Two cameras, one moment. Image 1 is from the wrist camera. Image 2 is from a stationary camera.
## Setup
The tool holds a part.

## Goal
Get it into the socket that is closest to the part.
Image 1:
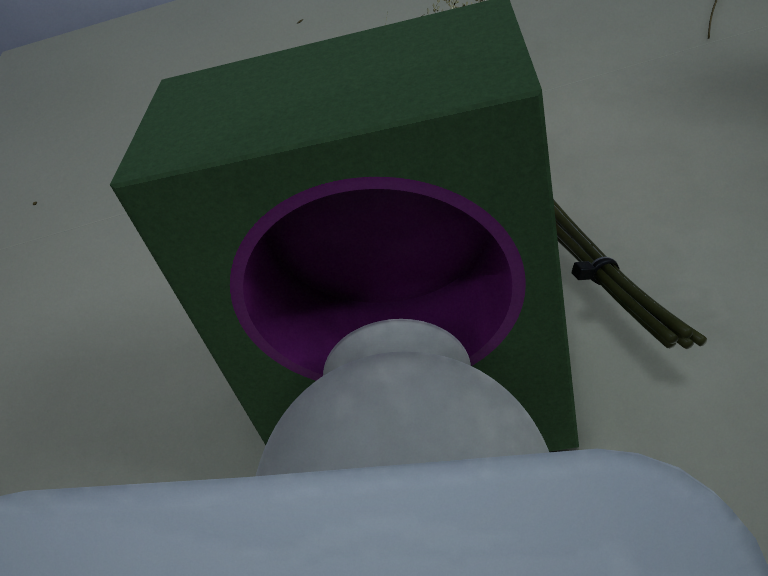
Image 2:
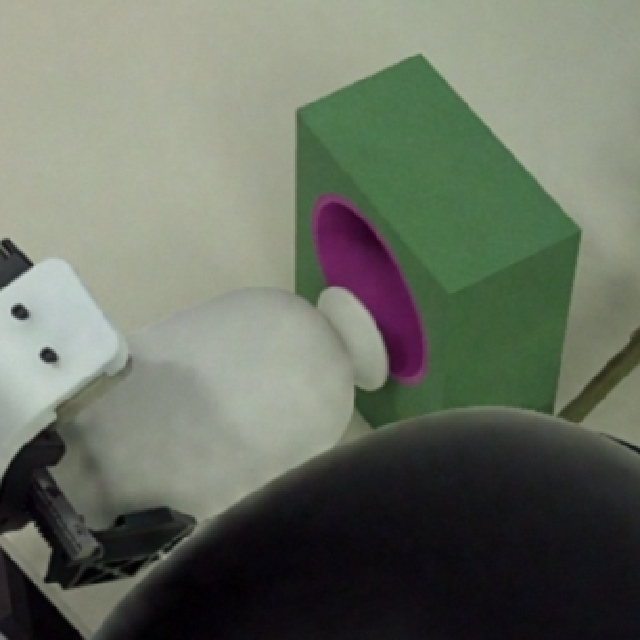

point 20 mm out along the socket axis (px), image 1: (377, 349)
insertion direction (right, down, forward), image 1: [0.00, -0.67, 0.74]
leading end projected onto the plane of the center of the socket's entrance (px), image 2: (365, 332)
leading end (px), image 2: (355, 337)
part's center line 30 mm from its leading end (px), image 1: (401, 450)
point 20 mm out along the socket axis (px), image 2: (326, 311)

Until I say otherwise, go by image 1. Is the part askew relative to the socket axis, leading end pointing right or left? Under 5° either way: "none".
none

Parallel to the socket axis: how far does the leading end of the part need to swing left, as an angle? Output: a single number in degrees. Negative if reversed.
-1.3

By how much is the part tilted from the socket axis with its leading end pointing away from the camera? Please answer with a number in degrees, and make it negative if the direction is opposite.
6.0

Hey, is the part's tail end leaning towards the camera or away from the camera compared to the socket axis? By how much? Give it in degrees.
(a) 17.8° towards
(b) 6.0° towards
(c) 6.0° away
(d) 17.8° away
b
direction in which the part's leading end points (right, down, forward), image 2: [0.85, -0.38, 0.36]
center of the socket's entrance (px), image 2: (368, 290)
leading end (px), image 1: (397, 375)
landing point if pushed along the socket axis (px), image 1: (396, 363)

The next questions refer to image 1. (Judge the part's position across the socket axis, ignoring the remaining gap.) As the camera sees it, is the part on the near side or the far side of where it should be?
the far side

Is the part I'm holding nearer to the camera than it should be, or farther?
It's farther than it should be.
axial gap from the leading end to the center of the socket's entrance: 5.0 mm
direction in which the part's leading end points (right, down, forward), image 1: [-0.03, -0.59, 0.81]
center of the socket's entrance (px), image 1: (377, 298)
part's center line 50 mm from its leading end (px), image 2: (253, 385)

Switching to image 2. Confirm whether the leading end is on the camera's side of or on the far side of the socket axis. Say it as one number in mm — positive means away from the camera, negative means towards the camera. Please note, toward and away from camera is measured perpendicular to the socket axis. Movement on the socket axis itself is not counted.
24.8

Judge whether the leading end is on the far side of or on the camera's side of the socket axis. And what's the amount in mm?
far side, 24.8 mm
